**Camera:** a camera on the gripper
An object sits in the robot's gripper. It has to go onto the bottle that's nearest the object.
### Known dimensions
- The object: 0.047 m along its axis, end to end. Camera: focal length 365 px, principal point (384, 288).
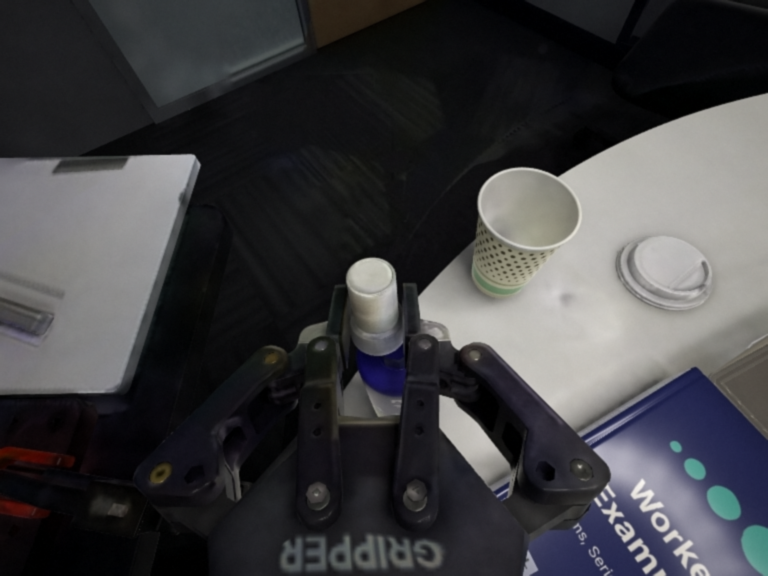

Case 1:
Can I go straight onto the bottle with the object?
No. Swing the object's rear end 8° to the near side, pivoting on its lower end. Move the object 8.5 mm right. Then guide it straight on.
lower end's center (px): (378, 331)
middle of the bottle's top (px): (395, 343)
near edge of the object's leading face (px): (381, 356)
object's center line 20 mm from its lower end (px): (375, 310)
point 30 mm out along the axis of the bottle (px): (394, 322)
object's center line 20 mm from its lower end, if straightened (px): (375, 315)
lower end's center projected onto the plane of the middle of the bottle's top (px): (380, 345)
